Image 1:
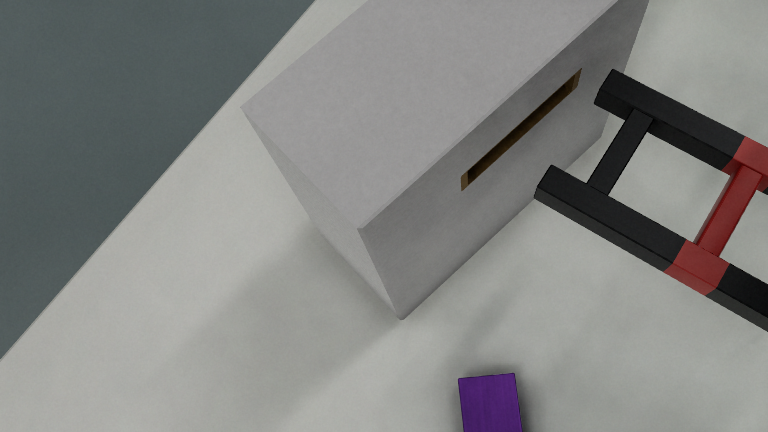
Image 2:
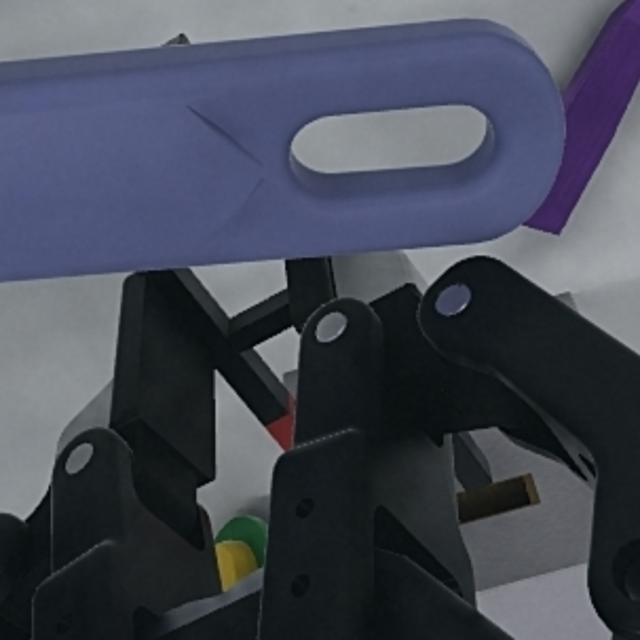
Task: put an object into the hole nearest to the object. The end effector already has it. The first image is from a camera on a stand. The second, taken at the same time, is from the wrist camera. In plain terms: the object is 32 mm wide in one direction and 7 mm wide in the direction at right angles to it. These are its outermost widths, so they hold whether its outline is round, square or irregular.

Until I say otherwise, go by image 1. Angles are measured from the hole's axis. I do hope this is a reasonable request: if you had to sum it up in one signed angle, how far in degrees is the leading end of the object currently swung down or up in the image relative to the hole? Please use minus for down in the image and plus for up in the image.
-12°
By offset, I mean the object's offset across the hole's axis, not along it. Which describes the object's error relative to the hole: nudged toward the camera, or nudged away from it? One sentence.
It's nudged toward the camera.
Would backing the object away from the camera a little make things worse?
No
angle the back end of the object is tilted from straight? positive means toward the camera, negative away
-8°
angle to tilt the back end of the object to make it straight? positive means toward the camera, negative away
+8°
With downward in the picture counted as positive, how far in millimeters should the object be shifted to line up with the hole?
+6.7 mm
